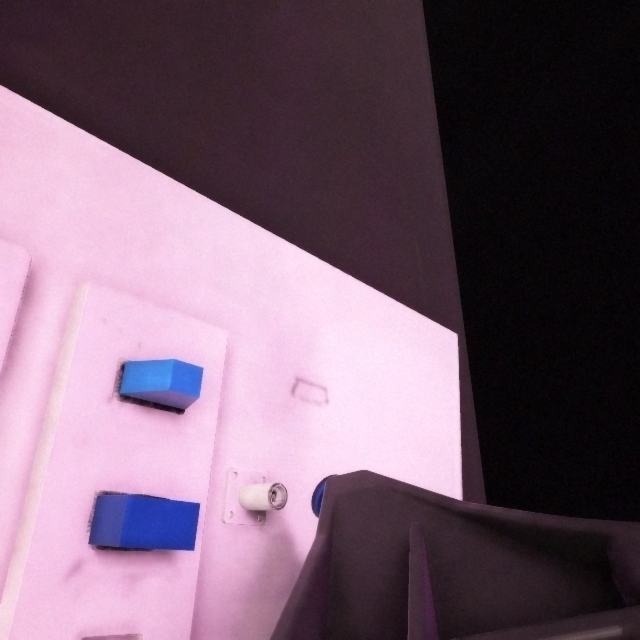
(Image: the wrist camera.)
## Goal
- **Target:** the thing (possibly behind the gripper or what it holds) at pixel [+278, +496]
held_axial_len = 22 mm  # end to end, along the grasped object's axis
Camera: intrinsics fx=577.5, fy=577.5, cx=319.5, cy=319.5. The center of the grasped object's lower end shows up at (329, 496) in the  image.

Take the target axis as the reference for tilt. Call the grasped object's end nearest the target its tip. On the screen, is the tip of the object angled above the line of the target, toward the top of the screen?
Yes
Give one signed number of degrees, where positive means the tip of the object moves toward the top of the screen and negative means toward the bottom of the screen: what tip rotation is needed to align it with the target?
-21
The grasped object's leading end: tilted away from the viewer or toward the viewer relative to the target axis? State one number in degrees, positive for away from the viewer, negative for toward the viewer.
9
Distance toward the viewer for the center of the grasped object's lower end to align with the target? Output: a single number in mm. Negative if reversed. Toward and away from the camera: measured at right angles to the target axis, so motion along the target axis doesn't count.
0
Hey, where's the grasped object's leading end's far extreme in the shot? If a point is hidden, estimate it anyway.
(347, 497)
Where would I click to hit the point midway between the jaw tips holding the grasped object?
(354, 493)
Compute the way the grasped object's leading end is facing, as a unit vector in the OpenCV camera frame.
[-0.57, -0.12, 0.81]
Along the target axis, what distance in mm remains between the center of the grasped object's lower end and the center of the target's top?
22 mm
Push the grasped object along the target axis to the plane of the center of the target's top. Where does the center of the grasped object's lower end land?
(279, 497)
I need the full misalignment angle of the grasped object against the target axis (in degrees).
23 degrees
